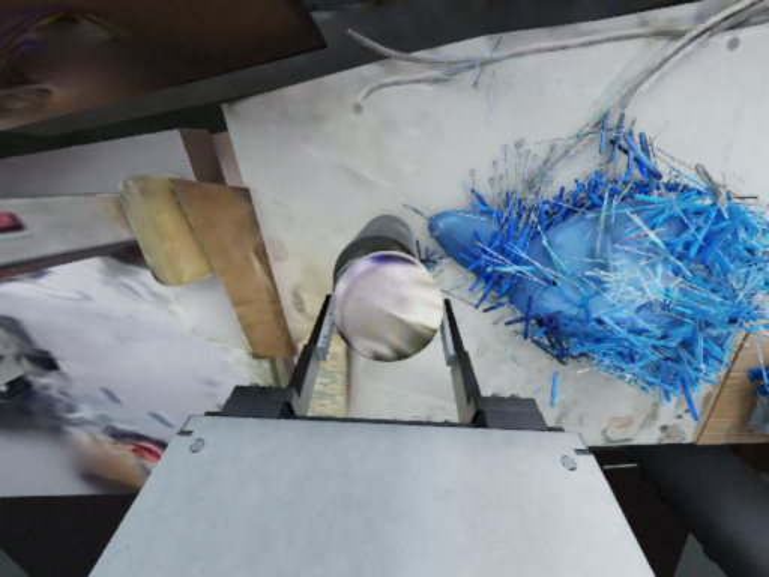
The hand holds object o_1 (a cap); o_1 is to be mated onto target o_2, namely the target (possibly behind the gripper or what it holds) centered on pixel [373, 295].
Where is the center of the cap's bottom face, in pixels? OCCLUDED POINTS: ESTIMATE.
(388, 300)
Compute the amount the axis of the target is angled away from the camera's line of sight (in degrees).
23
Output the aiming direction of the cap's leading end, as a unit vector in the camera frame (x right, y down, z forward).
[0.05, -0.22, 0.97]
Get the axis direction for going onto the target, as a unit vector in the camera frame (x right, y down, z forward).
[0.06, -0.35, 0.93]
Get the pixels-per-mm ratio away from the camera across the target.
1.3
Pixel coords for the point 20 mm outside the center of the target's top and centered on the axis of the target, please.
(370, 306)
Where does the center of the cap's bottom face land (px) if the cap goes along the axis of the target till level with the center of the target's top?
(388, 296)
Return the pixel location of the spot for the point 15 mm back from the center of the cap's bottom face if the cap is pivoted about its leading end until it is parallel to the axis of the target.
(386, 309)
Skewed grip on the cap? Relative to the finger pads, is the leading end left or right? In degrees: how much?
1 degree right
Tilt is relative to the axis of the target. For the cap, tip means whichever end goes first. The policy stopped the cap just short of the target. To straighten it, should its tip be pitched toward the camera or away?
Its tip should be pitched toward the camera.
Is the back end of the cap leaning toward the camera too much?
Yes
